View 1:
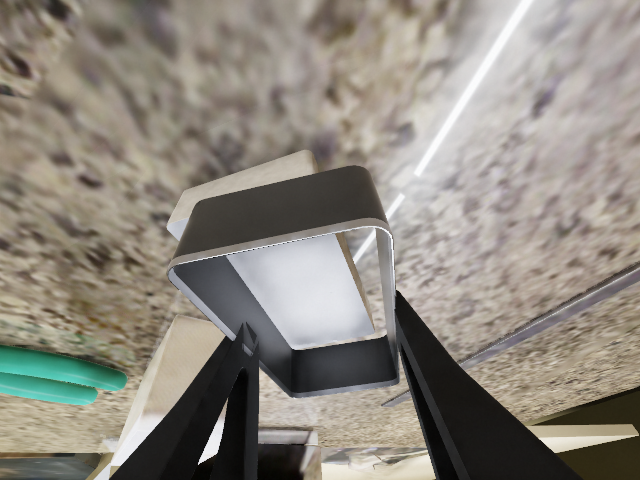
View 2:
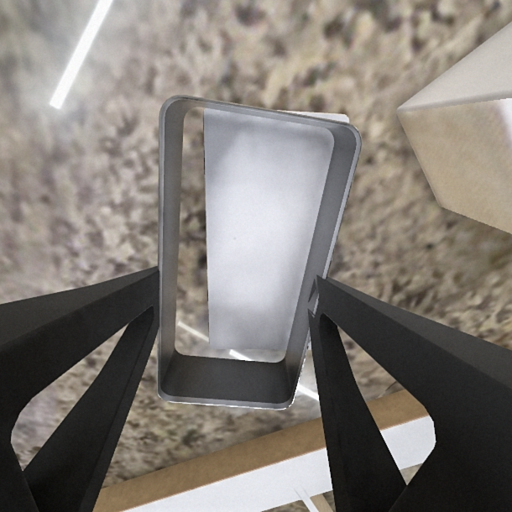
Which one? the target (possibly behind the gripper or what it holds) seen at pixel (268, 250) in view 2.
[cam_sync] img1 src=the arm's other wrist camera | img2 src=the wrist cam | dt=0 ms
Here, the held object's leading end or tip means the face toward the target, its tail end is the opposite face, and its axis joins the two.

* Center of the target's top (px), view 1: (297, 293)
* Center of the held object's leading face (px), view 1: (317, 290)
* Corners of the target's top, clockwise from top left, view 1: (160, 224), (314, 176), (376, 334), (288, 351)
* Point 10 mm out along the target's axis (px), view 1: (297, 315)
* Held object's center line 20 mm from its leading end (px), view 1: (320, 337)
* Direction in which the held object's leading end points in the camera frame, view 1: [-0.06, -0.70, 0.71]
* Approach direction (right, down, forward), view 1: [-0.06, -0.71, 0.71]
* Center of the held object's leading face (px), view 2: (243, 258)
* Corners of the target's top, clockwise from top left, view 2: (201, 104), (352, 113), (314, 351), (207, 349)
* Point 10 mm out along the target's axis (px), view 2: (270, 261)
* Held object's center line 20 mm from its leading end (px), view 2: (242, 284)
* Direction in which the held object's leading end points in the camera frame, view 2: [-0.04, -0.37, 0.93]
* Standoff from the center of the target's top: 3 mm
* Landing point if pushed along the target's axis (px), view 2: (243, 256)
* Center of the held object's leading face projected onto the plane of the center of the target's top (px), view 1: (317, 284)

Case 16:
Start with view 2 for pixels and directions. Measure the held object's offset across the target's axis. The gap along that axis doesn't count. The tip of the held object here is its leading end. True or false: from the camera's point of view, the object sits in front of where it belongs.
False

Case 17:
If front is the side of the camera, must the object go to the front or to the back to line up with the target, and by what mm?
To the front, 2 mm.

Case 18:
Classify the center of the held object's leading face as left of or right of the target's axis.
Left

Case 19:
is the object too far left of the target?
yes

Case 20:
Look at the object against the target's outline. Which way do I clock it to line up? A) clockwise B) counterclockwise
B

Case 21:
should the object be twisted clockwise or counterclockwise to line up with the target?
counterclockwise
